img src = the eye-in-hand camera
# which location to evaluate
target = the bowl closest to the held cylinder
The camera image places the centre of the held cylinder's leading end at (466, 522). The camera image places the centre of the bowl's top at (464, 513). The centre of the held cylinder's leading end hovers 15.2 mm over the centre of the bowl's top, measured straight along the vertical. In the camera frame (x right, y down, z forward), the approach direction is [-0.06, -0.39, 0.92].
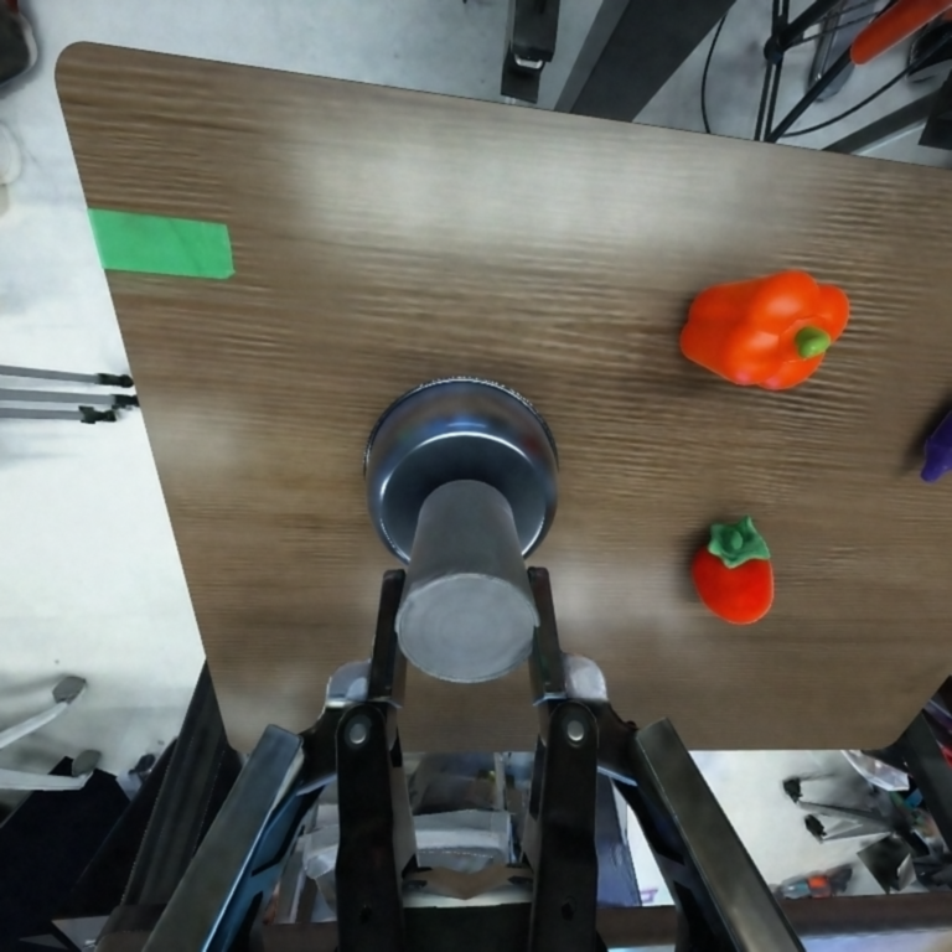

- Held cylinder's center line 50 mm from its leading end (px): (467, 600)
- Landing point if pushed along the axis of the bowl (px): (465, 506)
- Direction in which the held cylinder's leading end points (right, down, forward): [-0.03, -0.39, 0.92]

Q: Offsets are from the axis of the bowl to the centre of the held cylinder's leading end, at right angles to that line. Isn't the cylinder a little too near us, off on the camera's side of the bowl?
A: Yes

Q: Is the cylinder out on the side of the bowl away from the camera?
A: No

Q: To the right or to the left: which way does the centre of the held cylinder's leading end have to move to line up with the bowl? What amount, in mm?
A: 0 mm
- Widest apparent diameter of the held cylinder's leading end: 94 px
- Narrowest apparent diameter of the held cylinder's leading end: 82 px
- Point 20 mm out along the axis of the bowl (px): (465, 534)

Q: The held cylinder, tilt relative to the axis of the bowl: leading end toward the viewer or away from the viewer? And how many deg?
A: 0°
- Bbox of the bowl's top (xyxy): [377, 430, 548, 582]
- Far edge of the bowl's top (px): (468, 582)
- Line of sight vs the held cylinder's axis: 30°
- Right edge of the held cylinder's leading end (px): (513, 519)
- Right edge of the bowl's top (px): (548, 507)
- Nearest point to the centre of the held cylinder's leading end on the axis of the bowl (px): (465, 529)

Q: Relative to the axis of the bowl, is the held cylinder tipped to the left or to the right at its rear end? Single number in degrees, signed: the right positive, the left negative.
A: -1
